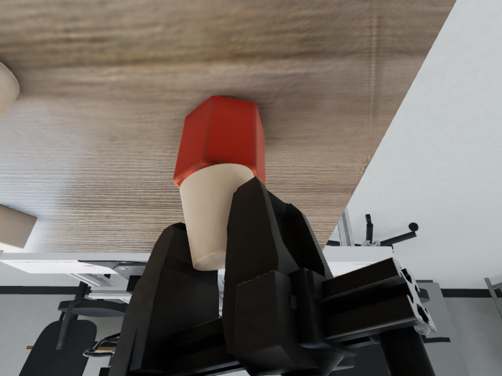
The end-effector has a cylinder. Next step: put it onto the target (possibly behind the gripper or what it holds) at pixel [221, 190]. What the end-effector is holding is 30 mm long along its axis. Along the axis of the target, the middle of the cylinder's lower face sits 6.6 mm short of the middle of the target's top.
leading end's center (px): (217, 183)
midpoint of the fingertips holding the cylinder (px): (225, 216)
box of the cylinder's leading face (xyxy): [179, 162, 252, 200]
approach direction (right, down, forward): [0.01, -0.84, 0.54]
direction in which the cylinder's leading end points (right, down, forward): [-0.26, -0.87, 0.42]
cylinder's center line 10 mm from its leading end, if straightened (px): (215, 206)
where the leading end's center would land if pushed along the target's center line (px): (218, 169)
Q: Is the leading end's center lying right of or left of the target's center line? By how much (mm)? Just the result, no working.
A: 1.9 mm left
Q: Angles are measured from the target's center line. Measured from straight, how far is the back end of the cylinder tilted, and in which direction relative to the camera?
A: 4.5°, away from the camera
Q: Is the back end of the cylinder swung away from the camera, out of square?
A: Yes
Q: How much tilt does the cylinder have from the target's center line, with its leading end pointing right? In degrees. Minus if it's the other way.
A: -16.4
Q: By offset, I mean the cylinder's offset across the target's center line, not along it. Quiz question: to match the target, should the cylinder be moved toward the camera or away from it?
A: Away from it
